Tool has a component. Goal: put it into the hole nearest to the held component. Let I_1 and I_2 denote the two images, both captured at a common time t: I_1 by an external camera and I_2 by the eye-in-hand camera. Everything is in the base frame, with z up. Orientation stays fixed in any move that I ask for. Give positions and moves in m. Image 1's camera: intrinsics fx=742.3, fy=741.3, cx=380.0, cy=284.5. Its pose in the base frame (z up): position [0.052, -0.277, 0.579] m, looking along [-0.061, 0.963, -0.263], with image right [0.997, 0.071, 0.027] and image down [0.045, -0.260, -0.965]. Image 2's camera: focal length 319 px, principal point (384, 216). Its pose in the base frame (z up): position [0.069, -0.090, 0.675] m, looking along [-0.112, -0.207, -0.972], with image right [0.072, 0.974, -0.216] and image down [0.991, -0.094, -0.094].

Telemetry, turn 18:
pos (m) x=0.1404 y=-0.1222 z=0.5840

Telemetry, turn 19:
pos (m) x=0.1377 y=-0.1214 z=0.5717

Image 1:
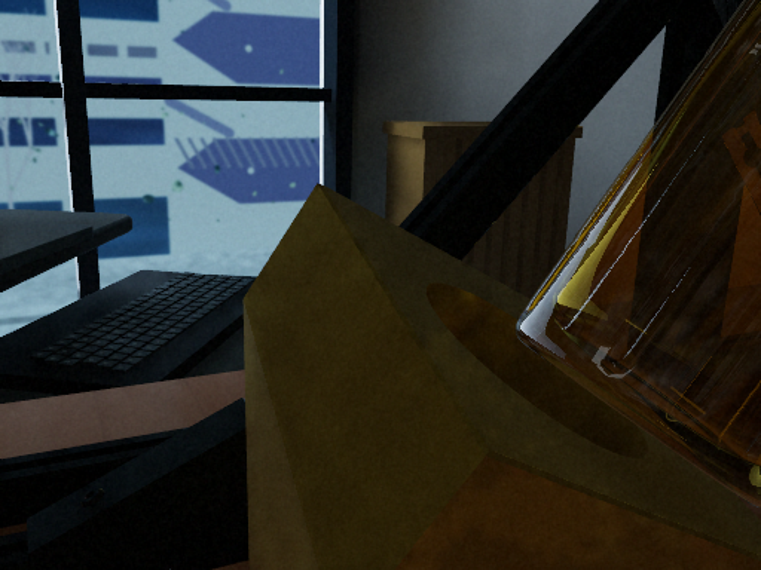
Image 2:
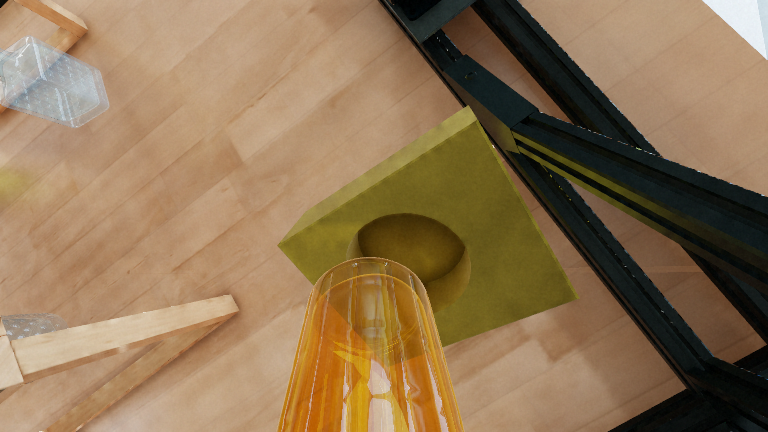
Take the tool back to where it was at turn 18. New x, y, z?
x=0.1404 y=-0.1222 z=0.5840
